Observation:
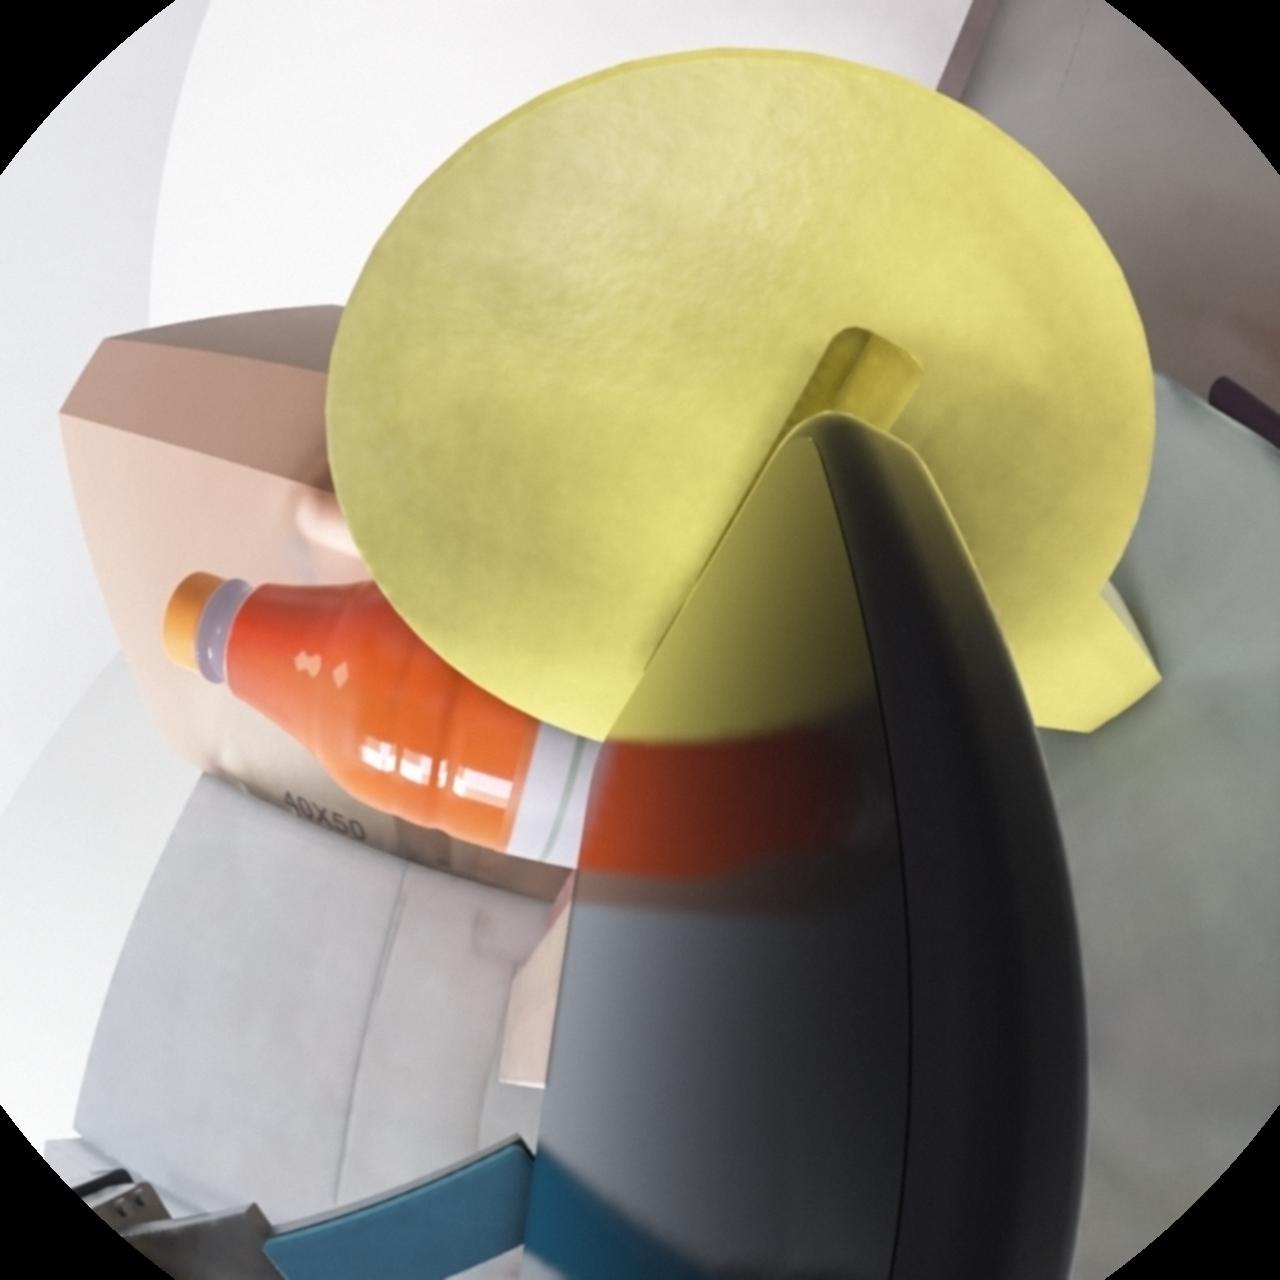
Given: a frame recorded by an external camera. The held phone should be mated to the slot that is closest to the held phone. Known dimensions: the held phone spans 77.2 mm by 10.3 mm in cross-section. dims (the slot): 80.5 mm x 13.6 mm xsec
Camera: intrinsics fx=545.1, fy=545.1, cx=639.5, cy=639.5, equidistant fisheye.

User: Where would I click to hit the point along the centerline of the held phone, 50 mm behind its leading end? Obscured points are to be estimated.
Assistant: (674, 1048)

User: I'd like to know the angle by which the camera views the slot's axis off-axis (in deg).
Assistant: 42 deg

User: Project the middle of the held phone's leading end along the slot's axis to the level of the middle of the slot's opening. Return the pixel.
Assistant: (703, 542)

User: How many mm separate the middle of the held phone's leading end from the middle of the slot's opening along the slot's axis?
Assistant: 19.2 mm

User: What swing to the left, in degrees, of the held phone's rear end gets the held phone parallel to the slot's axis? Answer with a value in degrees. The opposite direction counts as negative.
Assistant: 0

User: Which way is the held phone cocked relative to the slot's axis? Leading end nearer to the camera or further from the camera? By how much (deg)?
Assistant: 0 deg

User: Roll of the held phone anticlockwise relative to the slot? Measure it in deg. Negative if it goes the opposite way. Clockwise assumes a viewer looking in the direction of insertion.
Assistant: -1

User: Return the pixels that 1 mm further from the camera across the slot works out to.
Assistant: 4.6

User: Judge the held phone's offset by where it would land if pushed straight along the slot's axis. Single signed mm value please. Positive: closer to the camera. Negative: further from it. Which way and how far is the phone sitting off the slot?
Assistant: 3.3

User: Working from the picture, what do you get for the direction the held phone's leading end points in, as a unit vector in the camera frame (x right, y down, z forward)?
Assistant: [0.10, -0.77, 0.63]

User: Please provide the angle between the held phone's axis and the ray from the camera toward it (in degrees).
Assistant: 50 deg

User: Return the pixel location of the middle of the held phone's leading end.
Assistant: (701, 636)

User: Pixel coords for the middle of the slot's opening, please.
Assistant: (754, 556)

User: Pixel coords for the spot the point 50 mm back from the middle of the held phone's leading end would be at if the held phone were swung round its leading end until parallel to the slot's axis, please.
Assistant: (676, 1048)
